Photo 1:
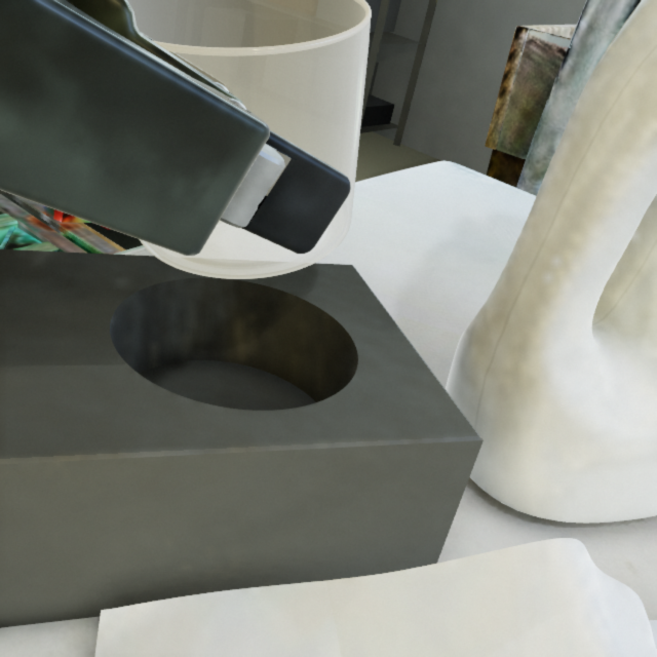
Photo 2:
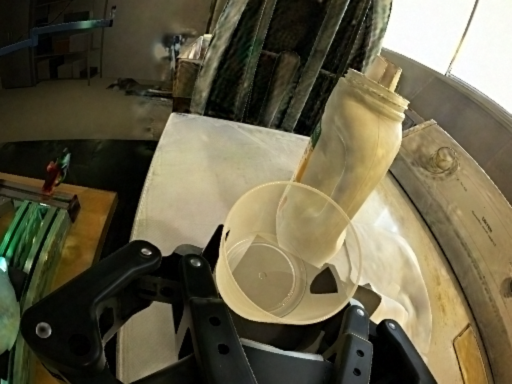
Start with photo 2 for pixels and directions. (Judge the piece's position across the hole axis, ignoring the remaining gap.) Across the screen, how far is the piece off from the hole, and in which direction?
22.5 mm to the left
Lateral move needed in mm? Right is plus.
22.5 mm
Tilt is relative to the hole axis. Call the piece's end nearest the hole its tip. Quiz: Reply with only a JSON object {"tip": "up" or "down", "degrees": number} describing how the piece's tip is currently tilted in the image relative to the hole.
{"tip": "up", "degrees": 13}
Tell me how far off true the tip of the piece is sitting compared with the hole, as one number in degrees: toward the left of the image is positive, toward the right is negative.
-2°
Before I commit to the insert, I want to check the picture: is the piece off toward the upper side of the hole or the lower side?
It's off toward the upper side in the picture.
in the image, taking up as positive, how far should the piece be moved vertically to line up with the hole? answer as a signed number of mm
-16.9 mm
